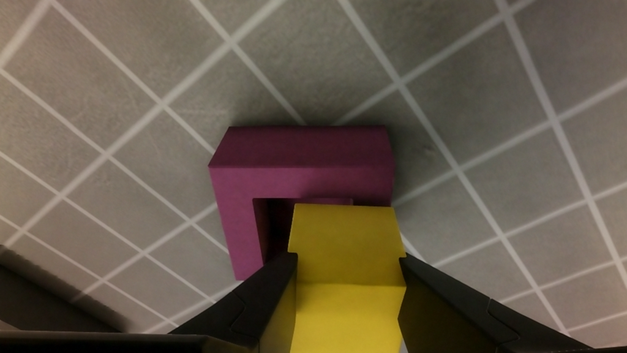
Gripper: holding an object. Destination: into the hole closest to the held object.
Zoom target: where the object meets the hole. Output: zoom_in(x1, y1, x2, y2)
zoom_in(260, 83, 530, 353)
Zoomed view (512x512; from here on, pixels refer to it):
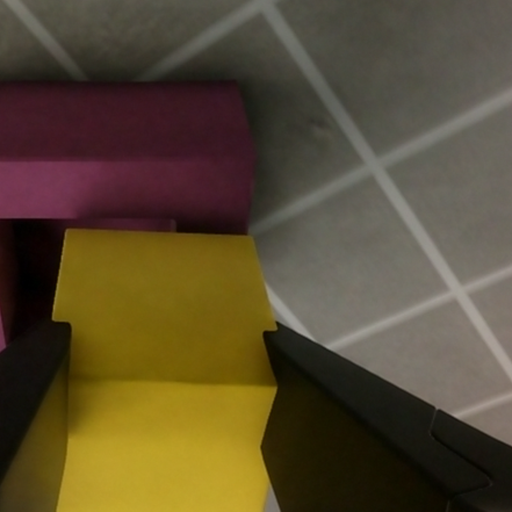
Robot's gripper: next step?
Tilt the object's rear end 3.8 degrees farther from the camera, pivoting on its leading end. Twist it 2.9 degrees counterclockwise, as seen from its rear end. Move the object 13.8 mm left and 1.2 mm farther from the camera. Then guide it straight in.
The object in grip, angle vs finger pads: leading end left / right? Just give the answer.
right
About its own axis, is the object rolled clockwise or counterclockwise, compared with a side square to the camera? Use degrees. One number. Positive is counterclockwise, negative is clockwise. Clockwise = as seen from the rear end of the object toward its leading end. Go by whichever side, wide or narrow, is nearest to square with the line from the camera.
-5.3
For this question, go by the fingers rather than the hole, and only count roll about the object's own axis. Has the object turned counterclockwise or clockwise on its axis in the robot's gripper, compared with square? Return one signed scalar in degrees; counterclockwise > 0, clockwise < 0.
+0.9
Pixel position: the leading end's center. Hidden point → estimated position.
(154, 303)
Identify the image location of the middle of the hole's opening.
(85, 290)
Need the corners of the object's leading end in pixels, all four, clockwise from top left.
(65, 226), (256, 234), (232, 370), (66, 363)
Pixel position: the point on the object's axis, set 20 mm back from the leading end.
(158, 383)
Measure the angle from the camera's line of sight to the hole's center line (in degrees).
44.4
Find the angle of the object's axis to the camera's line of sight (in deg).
41.5
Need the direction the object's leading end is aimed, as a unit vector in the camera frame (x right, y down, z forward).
[0.04, -0.51, 0.86]
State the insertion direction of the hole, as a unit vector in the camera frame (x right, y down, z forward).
[0.05, -0.57, 0.82]
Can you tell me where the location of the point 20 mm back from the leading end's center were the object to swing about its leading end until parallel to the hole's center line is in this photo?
(157, 388)
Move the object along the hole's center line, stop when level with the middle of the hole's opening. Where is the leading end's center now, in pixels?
(154, 289)
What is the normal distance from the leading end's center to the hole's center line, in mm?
13.9
